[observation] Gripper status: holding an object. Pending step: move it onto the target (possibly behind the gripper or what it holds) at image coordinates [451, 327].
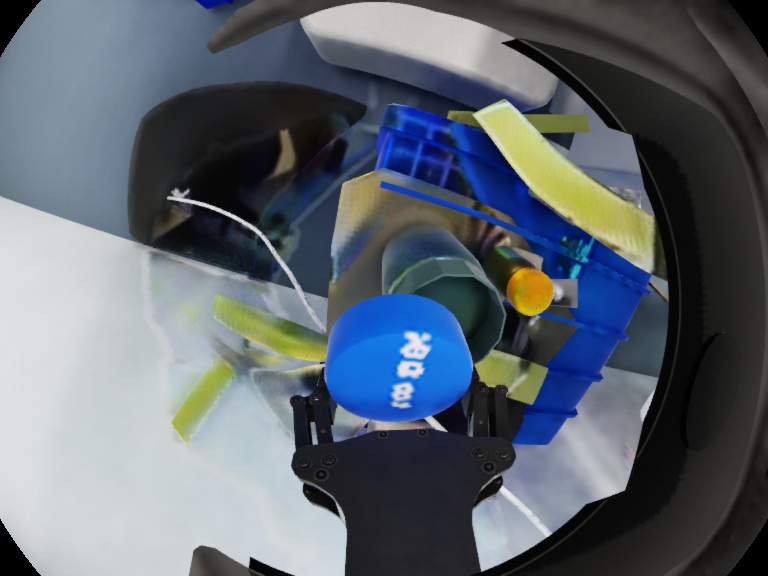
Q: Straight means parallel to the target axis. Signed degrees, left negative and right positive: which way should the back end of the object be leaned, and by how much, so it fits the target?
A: +2°

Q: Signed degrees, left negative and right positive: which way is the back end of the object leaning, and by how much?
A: -2°

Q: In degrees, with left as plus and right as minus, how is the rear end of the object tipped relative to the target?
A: +2°

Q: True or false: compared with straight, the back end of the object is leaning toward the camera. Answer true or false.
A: false

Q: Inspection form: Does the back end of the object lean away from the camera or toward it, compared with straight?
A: The back end leans 11° away from the camera.

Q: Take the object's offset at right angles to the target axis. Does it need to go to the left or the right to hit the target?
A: right

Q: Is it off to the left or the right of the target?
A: left

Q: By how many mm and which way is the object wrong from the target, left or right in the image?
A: 33.1 mm left
